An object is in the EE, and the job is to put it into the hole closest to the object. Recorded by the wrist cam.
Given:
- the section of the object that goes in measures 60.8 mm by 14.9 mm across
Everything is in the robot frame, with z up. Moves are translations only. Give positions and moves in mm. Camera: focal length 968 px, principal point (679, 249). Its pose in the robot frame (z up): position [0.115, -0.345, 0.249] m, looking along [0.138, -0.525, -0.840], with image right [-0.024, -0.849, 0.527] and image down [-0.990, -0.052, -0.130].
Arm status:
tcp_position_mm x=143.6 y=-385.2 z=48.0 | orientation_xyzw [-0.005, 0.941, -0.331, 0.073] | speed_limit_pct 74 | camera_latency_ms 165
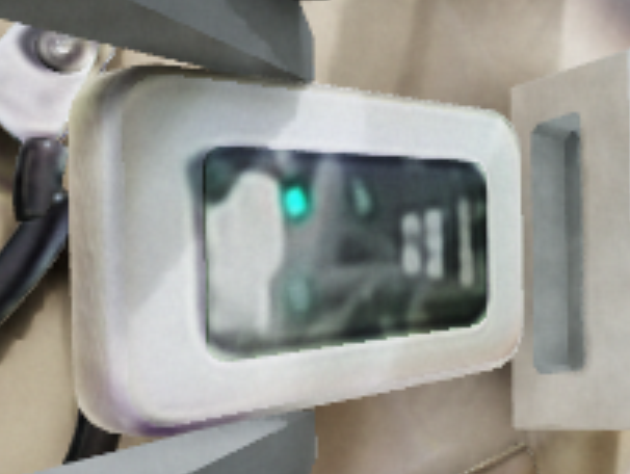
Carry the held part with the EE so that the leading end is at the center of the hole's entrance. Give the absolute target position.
x=142.7 y=-397.6 z=52.1
